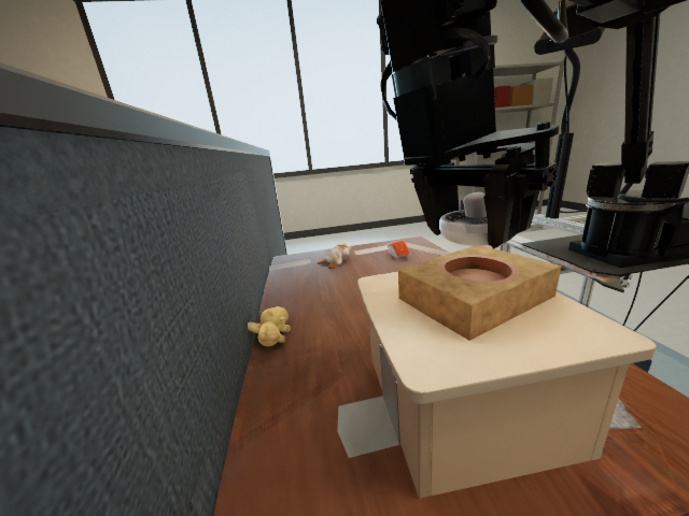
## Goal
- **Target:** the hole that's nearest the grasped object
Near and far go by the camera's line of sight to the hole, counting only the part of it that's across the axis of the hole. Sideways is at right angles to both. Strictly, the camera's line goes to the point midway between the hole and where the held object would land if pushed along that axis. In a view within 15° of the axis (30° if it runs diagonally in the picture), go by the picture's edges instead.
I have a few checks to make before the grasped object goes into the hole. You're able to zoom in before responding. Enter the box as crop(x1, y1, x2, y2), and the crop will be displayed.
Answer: crop(410, 170, 580, 340)
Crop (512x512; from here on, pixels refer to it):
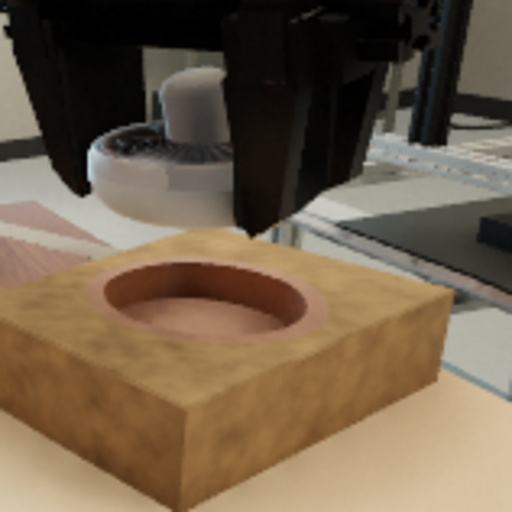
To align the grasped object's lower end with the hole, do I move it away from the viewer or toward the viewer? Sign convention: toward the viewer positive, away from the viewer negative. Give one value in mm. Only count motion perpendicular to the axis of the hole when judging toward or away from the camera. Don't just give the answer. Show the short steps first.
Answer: Leading end at (193, 210), hole at (201, 295)
Gap along the axis ≈ 27.6 mm
Pushed straight in, it lands at (185, 317)
Its miss has a component of 23.2 px toward the viewer
Scale that way ≈ 1.55 px/mm
Offset = 23.2 / 1.55 = 15.0 mm
So: -15.0
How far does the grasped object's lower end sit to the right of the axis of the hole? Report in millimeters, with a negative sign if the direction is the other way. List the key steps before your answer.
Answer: Leading end at (193, 210), hole at (201, 295)
Gap along the axis ≈ 27.6 mm
Pushed straight in, it lands at (185, 317)
Its miss has a component of 14.7 px to the left
Scale that way ≈ 4.36 px/mm
Offset = 14.7 / 4.36 = 3.4 mm
So: -3.4
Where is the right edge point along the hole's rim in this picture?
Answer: (308, 303)
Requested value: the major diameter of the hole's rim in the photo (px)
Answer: 205 px
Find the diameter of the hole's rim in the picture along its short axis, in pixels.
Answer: 71 px
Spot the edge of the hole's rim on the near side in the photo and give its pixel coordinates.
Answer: (199, 334)
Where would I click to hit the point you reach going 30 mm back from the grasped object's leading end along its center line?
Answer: (200, 81)
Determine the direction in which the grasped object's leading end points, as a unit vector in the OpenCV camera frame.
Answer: [0.11, 0.93, 0.35]
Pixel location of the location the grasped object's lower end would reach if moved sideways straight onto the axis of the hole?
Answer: (210, 192)
